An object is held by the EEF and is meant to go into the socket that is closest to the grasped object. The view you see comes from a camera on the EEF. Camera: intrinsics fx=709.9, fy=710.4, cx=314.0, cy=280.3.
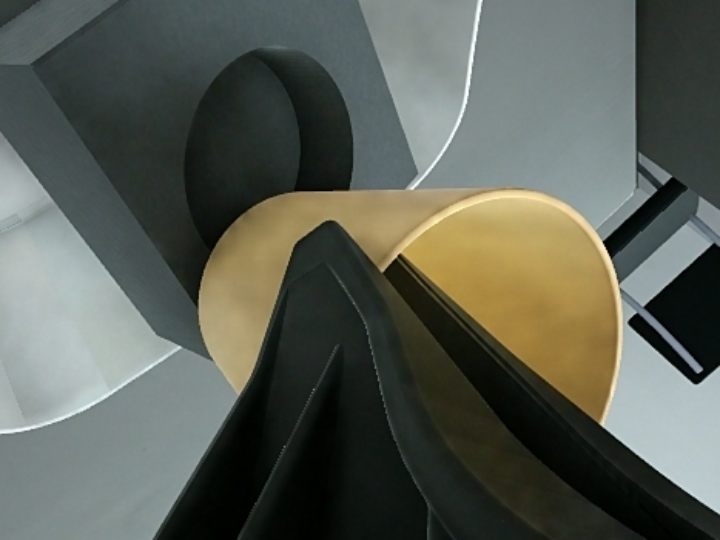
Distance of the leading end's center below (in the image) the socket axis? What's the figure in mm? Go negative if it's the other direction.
34
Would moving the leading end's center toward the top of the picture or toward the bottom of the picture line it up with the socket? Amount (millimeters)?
up, 34 mm
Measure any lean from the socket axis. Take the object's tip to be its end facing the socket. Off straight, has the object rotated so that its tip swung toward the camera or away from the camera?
Away from the camera
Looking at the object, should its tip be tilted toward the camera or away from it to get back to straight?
toward
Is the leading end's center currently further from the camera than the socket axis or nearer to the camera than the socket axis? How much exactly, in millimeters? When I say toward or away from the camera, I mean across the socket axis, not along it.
further, 4 mm
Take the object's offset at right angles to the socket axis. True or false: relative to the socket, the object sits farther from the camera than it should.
True
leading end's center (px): (293, 294)
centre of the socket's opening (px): (278, 165)
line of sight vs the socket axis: 43 degrees
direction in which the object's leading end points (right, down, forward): [-0.51, -0.22, 0.83]
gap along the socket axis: 13 mm
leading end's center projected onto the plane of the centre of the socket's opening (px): (262, 284)
